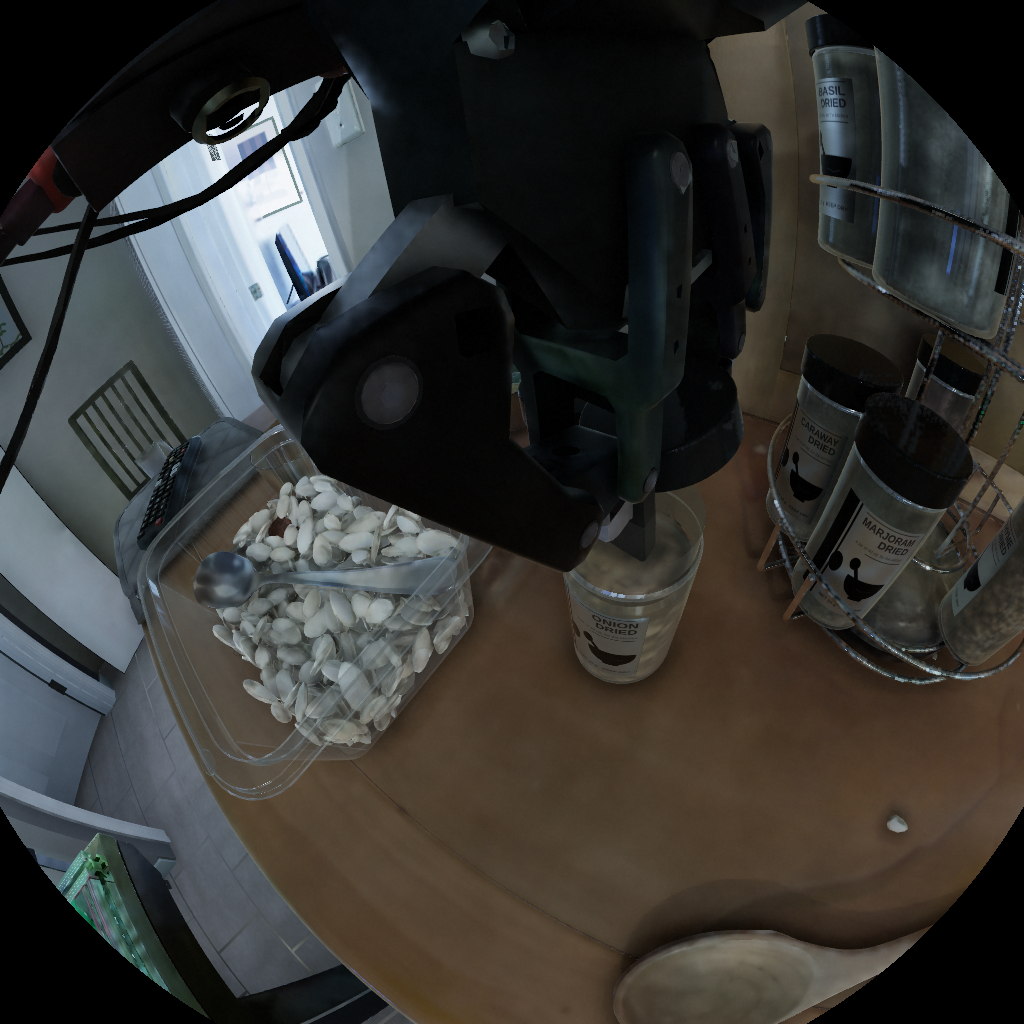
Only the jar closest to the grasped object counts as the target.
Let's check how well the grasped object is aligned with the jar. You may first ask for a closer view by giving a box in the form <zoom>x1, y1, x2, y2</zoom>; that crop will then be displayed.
<zoom>530, 380, 840, 690</zoom>
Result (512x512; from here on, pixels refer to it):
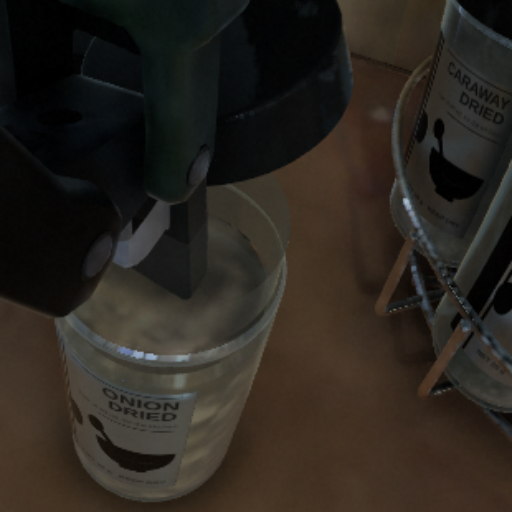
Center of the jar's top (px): (170, 208)
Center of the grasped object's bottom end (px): (225, 91)
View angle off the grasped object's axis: 53°
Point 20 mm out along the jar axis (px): (175, 111)
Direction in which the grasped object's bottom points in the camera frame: [0.47, 0.64, 0.60]
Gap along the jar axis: 8.8 mm
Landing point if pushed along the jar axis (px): (222, 130)
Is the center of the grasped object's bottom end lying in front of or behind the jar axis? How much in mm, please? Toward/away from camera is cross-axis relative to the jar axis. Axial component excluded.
Behind, 20.1 mm
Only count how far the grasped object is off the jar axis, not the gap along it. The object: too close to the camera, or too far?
Too far
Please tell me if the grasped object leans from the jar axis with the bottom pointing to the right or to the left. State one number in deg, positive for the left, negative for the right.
-18
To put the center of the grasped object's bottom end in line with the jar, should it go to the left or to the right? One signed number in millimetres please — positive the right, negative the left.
-7.6
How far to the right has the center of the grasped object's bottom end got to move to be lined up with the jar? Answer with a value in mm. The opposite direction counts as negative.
-7.6
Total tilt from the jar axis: 18°
